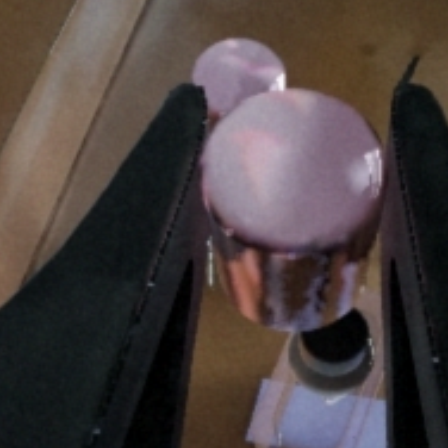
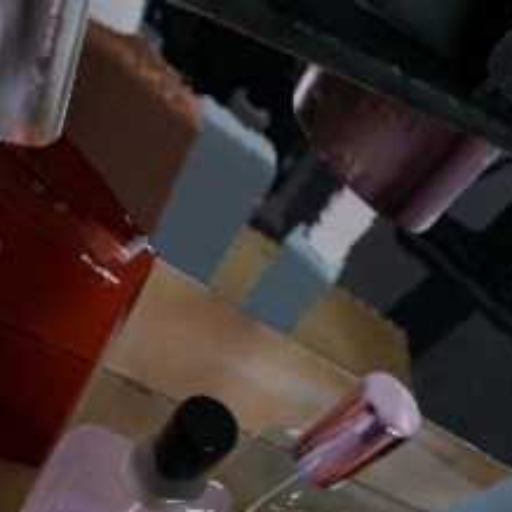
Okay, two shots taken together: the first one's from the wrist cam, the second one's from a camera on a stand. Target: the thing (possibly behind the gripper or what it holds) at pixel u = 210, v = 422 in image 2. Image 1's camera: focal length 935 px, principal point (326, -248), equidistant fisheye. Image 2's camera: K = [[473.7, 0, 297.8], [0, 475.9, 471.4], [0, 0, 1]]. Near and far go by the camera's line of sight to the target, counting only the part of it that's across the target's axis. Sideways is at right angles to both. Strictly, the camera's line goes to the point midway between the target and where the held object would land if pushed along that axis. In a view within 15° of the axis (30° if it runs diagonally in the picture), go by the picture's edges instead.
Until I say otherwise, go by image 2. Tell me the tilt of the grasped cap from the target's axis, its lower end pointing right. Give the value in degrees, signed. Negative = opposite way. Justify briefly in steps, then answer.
Lower end at (365, 162)
10 mm back along its center line: (438, 64)
If it were straight, that would be at (439, 65)
The difference has a component of 0.7 px left
At about 11.67 px/mm, that's 0.7 / 11.67 = 0.1 mm
Its tail end leans asin(0.1 / 10) = 1° that way, so its lower end points right
Final answer: +1

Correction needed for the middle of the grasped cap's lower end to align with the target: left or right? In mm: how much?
Right, 5.6 mm

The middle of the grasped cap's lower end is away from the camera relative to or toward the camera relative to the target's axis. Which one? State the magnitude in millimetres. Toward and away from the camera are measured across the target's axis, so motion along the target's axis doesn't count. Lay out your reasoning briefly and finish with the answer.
Image 2: lower end at (365, 162), target at (210, 422)
Image 1: lower end at (293, 262), target at (334, 331)
Let g be the gap along the axis, d the offset away from image 2's camera, and s the offset to the right in image 2
s ≈ -5.6 mm
In image 2 it looks 31.4 mm out along the axis: 0.69 g + 0.73 d + 0.04 s = 31.4
In image 1 it looks -6.3 mm across the axis (right is positive): -0.9 d + 0.44 s = -6.3
Solving: g = 41.3 mm, d = 4.3 mm
Final answer: Away, 4.3 mm
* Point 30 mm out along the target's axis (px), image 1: (342, 275)
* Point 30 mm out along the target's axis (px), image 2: (324, 292)
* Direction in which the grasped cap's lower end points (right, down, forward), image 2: [-0.58, 0.44, 0.69]
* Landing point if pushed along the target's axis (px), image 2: (194, 385)
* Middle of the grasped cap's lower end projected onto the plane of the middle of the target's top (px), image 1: (294, 343)
